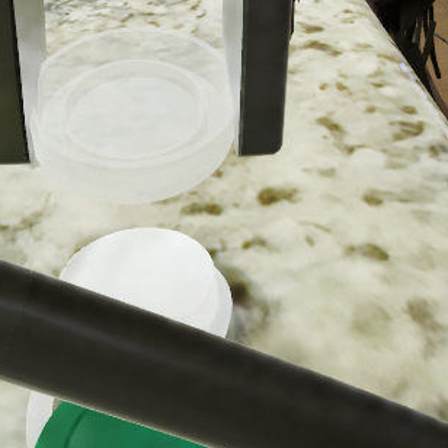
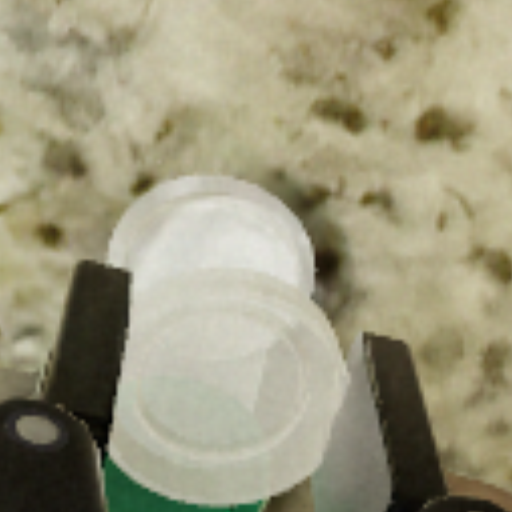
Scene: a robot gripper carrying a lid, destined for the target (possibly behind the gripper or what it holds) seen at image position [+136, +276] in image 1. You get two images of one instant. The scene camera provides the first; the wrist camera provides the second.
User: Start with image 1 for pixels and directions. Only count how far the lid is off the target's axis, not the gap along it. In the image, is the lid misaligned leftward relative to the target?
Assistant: No

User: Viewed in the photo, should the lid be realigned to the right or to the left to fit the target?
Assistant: Left

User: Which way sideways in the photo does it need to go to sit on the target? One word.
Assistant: left

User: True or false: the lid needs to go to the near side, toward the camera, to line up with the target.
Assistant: False

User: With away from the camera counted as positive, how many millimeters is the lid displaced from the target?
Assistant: -2.4 mm

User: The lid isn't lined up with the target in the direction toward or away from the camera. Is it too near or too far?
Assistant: Too near

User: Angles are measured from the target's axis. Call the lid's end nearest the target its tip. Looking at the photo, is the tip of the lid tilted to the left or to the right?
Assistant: To the left.

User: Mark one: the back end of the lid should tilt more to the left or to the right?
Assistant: left

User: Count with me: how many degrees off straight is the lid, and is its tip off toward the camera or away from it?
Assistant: 10 degrees, away from the camera.

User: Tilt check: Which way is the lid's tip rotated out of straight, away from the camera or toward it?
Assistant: The tip is rotated 10° away from the camera.

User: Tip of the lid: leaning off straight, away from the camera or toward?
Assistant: Away
